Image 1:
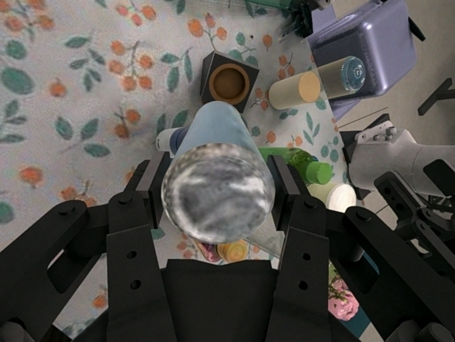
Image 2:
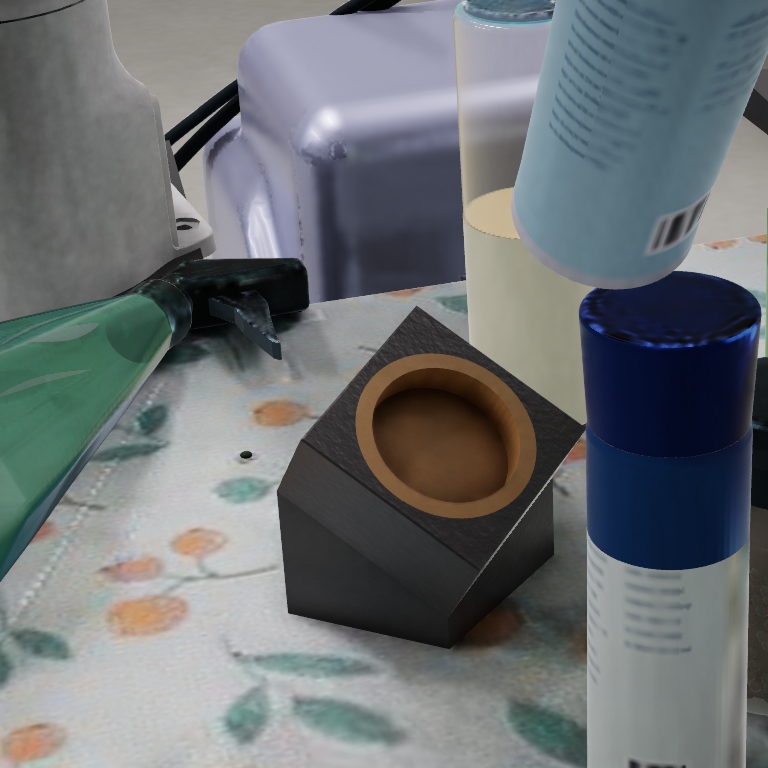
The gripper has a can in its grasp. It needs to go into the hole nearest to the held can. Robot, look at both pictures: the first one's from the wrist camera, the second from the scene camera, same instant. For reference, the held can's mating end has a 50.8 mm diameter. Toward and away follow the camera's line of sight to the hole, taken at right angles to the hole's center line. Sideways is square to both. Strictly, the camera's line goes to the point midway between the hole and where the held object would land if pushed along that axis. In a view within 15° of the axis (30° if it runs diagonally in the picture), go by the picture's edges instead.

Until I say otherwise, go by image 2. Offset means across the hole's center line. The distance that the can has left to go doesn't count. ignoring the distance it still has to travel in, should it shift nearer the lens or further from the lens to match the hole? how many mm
further from the lens, 17.8 mm
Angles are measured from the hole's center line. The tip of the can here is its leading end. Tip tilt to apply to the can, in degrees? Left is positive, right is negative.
+9°
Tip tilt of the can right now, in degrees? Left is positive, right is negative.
-9°
